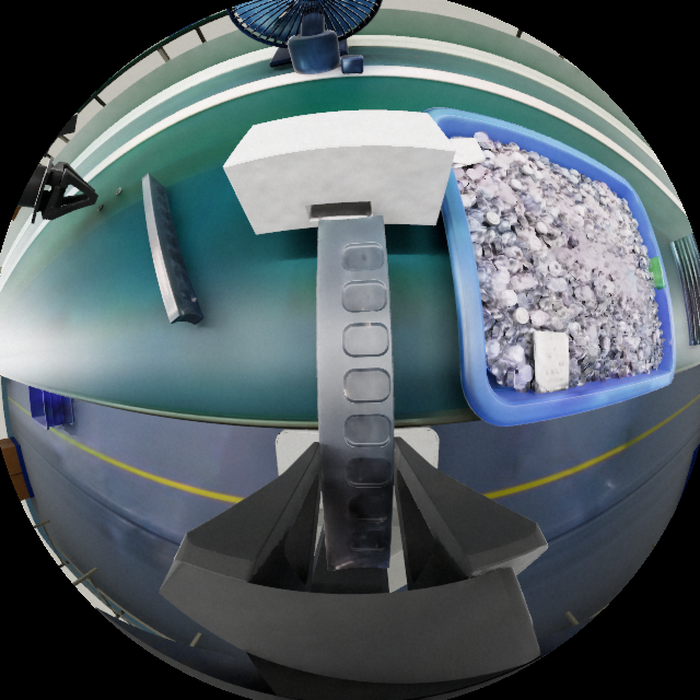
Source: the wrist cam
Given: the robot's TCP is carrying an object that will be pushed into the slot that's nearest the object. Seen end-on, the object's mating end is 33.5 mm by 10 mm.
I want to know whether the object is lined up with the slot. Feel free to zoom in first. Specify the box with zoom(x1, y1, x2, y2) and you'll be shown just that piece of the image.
zoom(220, 190, 510, 480)
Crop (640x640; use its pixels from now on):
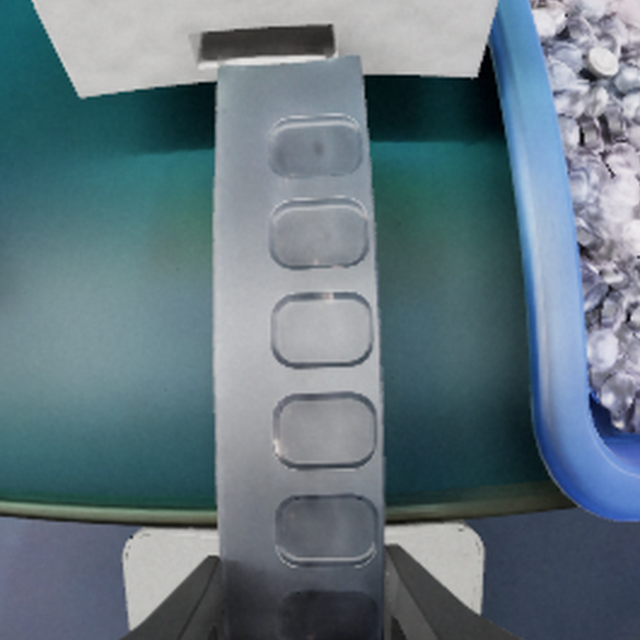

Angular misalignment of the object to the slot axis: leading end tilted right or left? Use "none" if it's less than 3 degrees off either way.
none

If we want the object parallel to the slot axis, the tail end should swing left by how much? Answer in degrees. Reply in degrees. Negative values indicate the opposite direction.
1

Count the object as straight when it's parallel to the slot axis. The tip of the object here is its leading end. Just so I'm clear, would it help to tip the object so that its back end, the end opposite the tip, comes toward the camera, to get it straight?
Yes

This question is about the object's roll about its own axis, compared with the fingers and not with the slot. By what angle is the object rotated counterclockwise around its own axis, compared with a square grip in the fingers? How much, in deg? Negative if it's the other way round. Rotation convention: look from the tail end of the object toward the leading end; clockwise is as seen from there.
5

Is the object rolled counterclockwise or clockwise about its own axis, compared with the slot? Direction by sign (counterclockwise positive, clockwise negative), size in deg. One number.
4

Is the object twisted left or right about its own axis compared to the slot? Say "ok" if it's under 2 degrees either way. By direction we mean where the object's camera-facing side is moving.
Left

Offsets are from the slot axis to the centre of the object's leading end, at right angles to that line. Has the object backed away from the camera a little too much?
Yes
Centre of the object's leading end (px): (290,69)
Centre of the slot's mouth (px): (264,46)
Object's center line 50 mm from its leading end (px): (296,267)
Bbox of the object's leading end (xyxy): [217, 52, 360, 86]
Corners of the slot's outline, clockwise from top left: (187,33), (337,24), (337,61), (196,69)
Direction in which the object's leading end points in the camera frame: [-0.02, -0.99, 0.10]
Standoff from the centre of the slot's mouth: 6.8 mm
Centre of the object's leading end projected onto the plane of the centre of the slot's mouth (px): (290,51)
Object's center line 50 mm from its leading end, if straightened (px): (293,246)
